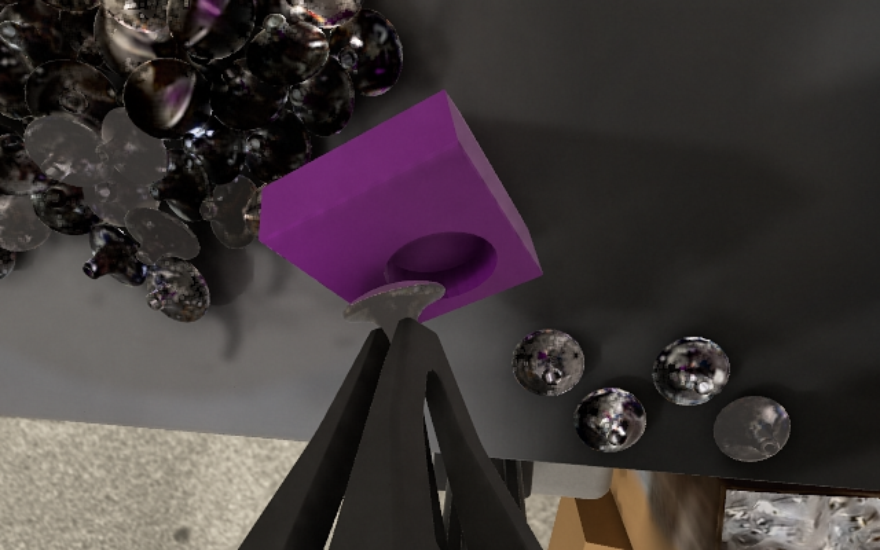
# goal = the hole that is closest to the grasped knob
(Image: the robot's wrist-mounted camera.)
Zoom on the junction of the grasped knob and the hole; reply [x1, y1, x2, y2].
[240, 90, 570, 420]
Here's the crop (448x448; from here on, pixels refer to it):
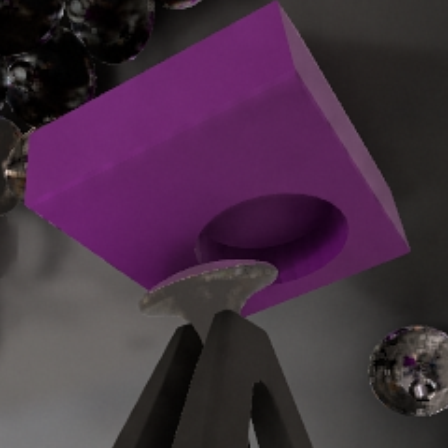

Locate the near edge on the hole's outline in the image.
(268, 194)

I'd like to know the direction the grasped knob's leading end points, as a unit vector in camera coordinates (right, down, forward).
[-0.27, -0.94, 0.22]

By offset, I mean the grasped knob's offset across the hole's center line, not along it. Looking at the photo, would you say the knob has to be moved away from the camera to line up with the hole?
Yes

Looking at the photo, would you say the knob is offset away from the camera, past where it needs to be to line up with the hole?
No

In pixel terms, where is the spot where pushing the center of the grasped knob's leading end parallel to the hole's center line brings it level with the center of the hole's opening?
(201, 250)

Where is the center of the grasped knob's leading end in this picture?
(203, 267)

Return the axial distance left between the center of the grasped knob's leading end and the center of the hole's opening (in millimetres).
4 mm

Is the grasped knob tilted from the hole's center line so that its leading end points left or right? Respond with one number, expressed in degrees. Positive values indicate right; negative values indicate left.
-6

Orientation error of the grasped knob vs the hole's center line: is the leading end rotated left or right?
Left

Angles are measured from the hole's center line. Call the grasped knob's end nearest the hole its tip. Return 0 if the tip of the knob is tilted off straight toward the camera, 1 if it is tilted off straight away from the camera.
0

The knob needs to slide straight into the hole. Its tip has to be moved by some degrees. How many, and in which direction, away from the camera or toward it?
21 degrees, away from the camera.

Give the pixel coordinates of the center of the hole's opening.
(272, 243)

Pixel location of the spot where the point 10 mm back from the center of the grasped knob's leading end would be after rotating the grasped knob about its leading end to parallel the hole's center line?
(208, 308)

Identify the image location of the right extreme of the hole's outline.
(348, 231)
